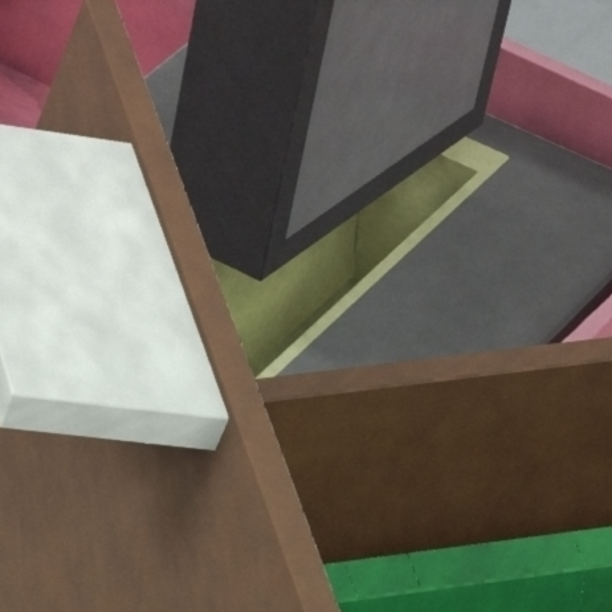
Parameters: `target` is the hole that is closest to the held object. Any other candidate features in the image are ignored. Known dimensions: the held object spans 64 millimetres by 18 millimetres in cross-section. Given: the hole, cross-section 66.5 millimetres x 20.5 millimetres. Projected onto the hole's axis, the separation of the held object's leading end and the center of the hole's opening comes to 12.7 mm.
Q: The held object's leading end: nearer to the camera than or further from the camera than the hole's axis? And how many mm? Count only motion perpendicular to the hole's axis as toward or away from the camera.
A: Further, 2.5 mm
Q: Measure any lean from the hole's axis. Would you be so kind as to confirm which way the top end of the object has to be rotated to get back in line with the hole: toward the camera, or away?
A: Toward
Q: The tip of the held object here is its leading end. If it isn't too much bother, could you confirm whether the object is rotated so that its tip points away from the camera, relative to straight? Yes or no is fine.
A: No
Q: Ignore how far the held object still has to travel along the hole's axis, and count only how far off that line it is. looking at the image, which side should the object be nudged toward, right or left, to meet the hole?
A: left
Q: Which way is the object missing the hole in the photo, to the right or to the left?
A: It's missing it to the right.
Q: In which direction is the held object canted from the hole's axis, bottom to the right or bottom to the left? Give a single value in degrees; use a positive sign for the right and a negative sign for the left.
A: -6
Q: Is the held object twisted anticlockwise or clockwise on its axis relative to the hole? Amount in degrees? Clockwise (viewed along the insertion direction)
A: Anticlockwise, 1°
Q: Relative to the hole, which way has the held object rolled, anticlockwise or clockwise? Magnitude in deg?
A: Anticlockwise, 1°
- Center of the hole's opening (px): (303, 253)
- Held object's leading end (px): (324, 176)
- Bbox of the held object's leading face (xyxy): [153, 79, 482, 283]
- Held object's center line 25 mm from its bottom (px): (356, 25)
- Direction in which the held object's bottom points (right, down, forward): [-0.18, 0.80, 0.57]
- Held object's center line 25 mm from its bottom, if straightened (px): (337, 35)
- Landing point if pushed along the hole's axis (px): (318, 244)
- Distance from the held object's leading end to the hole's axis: 3.3 mm
